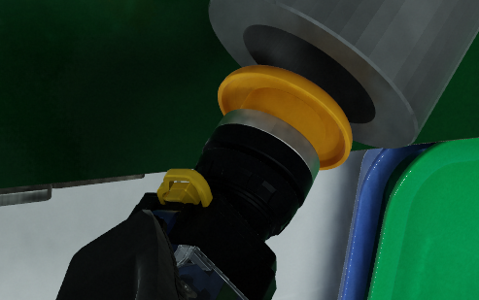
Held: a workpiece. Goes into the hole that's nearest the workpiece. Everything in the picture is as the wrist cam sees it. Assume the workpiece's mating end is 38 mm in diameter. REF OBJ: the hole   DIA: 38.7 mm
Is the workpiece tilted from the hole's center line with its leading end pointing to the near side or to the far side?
Far side

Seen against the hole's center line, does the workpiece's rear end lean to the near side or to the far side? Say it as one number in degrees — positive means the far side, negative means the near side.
-15

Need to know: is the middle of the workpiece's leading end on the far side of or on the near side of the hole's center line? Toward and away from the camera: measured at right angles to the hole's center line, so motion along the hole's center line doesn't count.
Far side

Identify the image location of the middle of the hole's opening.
[307, 76]

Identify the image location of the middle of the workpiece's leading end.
[290, 107]

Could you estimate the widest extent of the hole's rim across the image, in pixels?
156 px

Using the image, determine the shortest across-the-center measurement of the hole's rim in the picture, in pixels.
53 px

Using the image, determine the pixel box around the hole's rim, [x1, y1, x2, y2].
[243, 24, 375, 123]

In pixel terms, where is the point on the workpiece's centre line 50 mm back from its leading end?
[198, 276]

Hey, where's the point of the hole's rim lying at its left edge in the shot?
[243, 32]

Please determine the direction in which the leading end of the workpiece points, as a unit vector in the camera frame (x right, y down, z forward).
[0.39, -0.67, 0.63]

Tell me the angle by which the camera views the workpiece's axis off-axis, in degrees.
58°

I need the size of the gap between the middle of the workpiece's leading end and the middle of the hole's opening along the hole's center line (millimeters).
5 mm

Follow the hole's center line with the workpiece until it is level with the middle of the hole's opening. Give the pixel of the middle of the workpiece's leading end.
[299, 94]
